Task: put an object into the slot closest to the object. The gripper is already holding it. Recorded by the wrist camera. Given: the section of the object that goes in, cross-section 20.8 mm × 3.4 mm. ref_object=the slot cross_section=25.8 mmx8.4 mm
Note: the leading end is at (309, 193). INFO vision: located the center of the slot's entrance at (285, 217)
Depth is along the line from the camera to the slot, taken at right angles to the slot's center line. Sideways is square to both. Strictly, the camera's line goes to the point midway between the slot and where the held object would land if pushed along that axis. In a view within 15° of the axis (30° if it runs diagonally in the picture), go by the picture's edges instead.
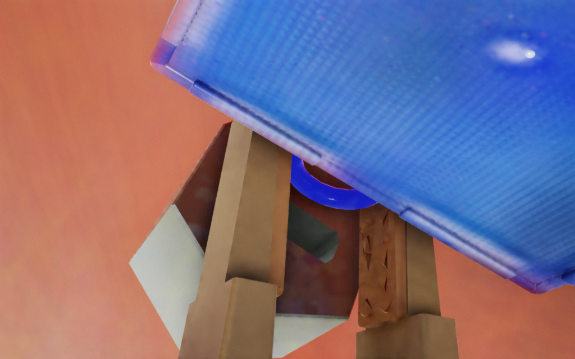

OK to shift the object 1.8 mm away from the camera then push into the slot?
Not yet. That move goes the wrong way. Swing the object's tail end 3° away from the camera, pivoting on its leading end. Twist it 5° clockwise, as seen from its tail end. Move the object 1.8 mm toward the camera. Then push it straight in.

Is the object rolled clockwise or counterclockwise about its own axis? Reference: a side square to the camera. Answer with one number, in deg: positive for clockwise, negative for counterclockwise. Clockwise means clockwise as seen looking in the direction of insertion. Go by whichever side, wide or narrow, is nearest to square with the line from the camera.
-23
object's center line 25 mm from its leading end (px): (378, 132)
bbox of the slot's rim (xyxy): [229, 172, 338, 262]
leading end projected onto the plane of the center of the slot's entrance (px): (289, 212)
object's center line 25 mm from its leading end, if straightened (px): (380, 127)
